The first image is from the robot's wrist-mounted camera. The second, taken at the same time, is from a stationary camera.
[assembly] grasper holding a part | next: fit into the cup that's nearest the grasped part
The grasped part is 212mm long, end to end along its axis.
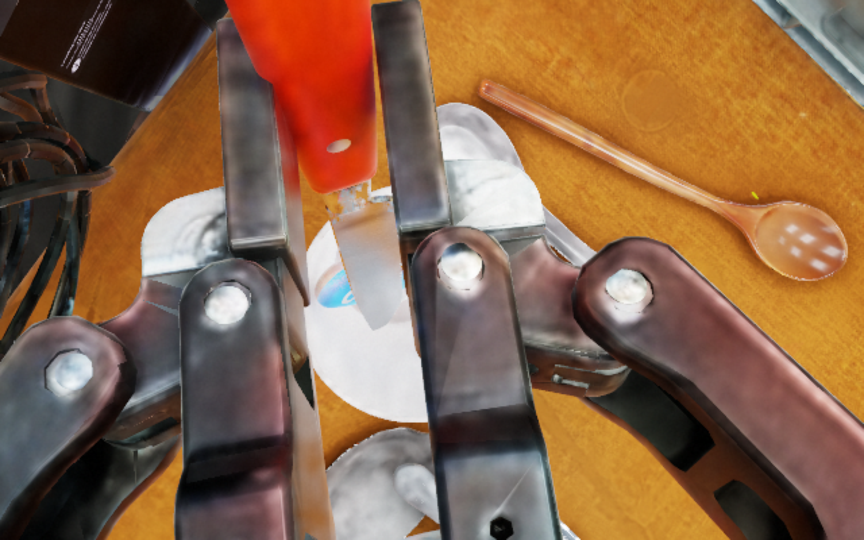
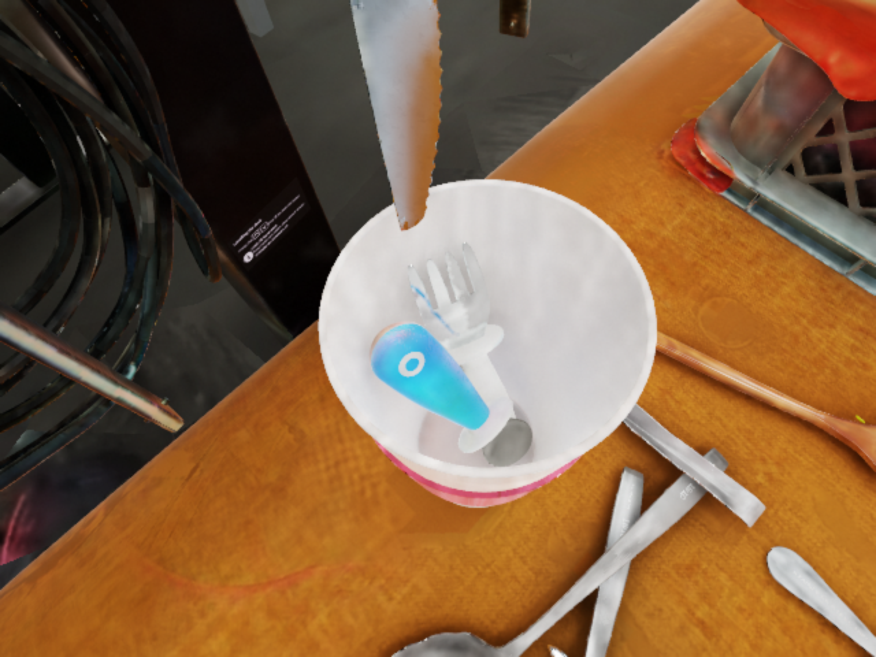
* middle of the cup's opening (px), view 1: (417, 304)
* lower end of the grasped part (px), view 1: (378, 328)
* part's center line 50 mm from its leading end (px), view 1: (367, 286)
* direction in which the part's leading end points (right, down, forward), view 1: [0.00, 0.29, 0.96]
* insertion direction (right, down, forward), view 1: [-0.09, -0.10, 0.99]
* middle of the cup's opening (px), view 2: (483, 306)
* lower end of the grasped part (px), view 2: (411, 229)
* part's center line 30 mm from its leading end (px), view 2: (387, 66)
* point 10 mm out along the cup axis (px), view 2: (484, 286)
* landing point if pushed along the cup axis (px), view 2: (426, 310)
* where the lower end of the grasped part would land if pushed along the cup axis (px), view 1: (375, 312)
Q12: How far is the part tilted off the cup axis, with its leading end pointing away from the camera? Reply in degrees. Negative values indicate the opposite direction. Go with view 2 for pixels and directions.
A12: -23.2
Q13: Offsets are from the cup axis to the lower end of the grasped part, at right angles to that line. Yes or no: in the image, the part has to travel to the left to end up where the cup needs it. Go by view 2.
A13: No
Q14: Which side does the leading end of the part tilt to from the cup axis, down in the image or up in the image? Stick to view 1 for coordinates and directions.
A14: down
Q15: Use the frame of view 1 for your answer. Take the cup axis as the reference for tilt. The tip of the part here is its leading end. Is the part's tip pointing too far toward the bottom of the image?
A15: Yes
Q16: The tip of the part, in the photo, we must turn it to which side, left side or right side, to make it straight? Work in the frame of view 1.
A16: left
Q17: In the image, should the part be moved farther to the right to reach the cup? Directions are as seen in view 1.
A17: Yes
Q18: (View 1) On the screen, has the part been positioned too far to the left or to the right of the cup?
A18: It has been positioned too far to the left.
